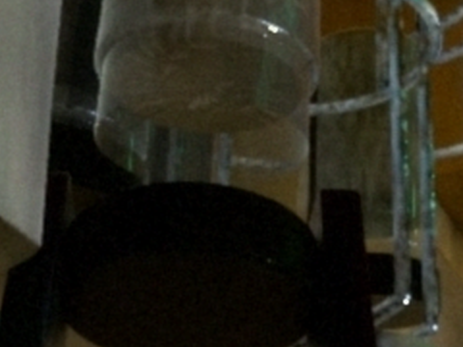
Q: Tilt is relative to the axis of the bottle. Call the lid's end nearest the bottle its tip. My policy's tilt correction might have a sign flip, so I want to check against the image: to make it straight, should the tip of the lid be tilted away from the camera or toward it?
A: The tip should be tilted toward the camera.

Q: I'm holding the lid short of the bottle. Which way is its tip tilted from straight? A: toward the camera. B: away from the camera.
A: B

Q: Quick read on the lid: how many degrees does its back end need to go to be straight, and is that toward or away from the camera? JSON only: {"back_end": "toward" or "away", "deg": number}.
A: {"back_end": "away", "deg": 13}

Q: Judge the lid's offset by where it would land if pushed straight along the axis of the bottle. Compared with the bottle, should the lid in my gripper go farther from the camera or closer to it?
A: It should go closer to the camera.

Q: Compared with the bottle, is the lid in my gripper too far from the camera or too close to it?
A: It's too far from the camera.

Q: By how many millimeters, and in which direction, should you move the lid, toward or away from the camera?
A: 3 mm toward the camera

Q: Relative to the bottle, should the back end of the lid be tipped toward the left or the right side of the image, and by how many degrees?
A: Toward the left side, 2 degrees
